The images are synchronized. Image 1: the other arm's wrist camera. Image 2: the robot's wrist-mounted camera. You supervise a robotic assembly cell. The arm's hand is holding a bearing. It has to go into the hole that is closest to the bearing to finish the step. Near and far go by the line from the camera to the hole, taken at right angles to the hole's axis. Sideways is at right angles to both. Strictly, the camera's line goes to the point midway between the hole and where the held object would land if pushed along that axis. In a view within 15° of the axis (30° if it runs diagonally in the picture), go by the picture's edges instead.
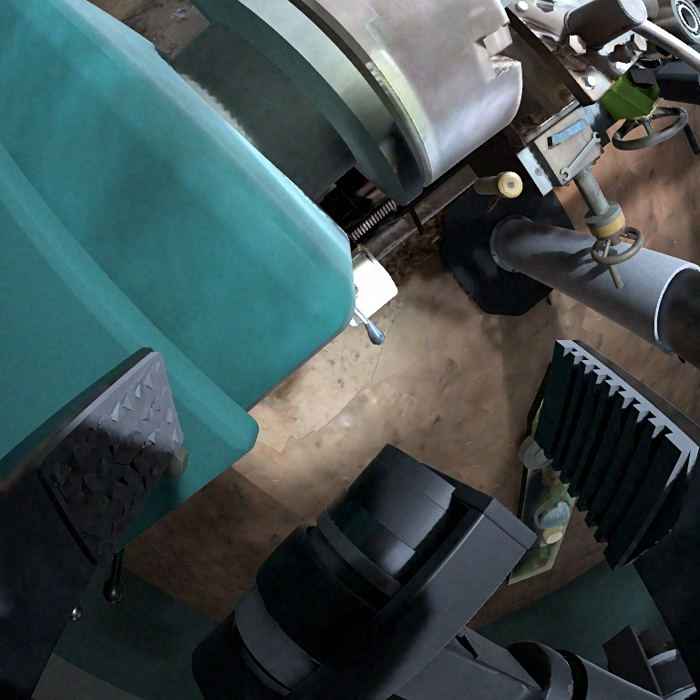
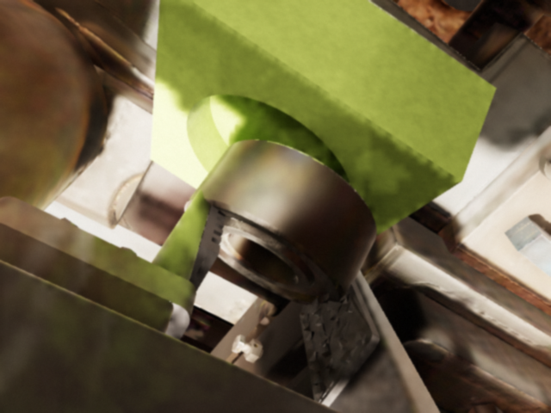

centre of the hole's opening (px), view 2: (265,170)
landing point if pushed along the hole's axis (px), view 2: (301,191)
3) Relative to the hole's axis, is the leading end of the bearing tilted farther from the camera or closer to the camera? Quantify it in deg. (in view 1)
closer, 1 deg
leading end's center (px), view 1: (639,80)
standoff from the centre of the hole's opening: 2.8 mm
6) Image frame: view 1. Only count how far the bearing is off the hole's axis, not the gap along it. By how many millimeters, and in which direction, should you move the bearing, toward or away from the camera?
12.6 mm away from the camera
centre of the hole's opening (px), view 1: (640,78)
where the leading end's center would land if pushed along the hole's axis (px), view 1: (639,81)
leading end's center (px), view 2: (297,198)
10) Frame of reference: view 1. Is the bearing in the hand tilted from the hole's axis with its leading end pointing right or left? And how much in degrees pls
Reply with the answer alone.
right, 4 deg
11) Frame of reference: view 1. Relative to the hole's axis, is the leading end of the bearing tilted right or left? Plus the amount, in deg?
right, 4 deg
